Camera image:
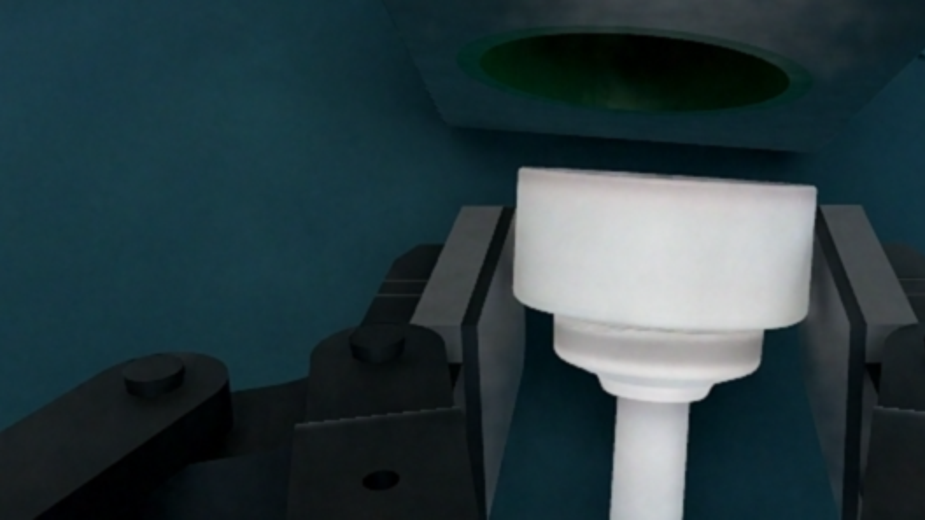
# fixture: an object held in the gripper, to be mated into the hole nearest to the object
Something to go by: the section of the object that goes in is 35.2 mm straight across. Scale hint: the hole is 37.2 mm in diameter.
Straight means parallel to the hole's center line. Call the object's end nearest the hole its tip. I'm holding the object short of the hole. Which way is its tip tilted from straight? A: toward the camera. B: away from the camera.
A
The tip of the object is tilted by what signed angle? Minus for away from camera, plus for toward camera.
+11°
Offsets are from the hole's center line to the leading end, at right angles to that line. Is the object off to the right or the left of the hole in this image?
The right
